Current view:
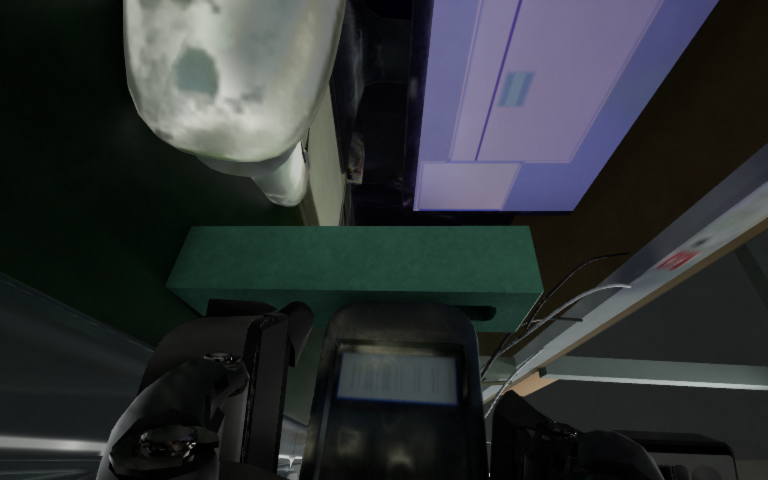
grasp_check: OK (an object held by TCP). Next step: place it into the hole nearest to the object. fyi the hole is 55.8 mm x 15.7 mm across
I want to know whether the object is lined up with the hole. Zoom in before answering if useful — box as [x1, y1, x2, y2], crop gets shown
[130, 100, 510, 480]
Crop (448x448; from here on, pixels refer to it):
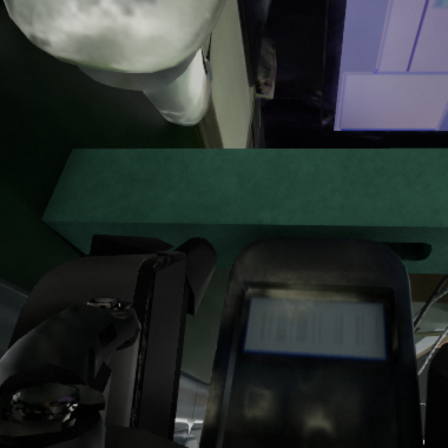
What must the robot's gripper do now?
Shift the object 8.3 mm to the right and 9.2 mm away from the viewer. Then guide it straight in.
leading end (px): (319, 241)
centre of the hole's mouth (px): (345, 251)
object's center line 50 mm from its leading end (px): (310, 427)
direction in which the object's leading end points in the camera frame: [0.07, -0.81, 0.58]
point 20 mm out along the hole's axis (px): (346, 312)
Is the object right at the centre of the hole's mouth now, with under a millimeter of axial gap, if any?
yes
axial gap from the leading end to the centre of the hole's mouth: 0.8 mm
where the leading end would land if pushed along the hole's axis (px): (319, 239)
